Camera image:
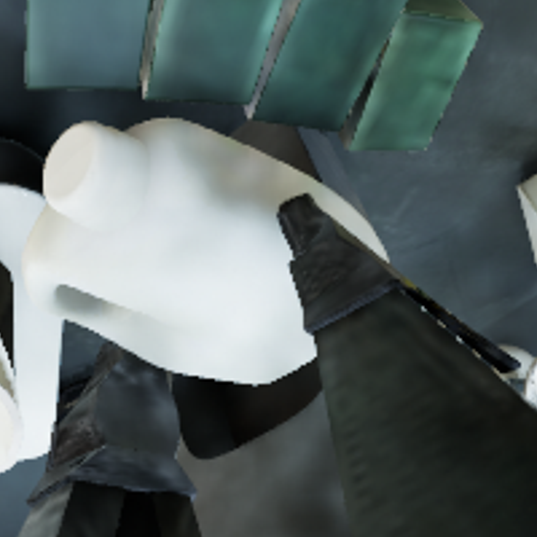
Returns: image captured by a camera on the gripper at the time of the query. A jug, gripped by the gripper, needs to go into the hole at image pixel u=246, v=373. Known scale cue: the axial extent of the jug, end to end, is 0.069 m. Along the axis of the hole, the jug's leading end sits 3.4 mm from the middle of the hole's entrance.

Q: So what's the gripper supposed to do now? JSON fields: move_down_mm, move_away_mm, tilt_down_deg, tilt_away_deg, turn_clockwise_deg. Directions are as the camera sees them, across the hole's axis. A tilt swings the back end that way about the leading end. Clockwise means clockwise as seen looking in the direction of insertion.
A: {"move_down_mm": 20.0, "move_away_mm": 7.8, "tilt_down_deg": -6, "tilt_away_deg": 9, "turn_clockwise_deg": 0}
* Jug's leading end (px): [300, 296]
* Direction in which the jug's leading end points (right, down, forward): [0.48, 0.29, 0.83]
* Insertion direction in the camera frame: [0.55, 0.42, 0.72]
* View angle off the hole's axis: 41.3 deg
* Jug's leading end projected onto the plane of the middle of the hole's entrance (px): [309, 301]
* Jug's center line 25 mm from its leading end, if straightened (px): [224, 252]
